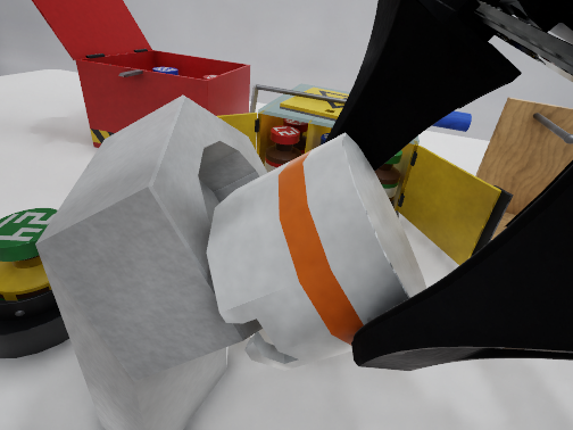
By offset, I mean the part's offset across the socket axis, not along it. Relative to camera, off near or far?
Near
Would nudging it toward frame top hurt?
No
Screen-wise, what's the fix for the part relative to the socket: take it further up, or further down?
Take it further up on the screen.
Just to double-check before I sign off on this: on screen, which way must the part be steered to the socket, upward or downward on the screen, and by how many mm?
Upward, 27 mm
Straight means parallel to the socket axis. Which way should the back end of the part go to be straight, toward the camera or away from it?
Away from the camera, by 6°.
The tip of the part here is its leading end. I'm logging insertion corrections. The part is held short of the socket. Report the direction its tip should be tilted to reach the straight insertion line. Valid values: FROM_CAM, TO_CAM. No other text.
TO_CAM
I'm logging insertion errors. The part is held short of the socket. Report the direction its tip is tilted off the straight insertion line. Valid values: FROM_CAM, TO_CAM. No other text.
FROM_CAM
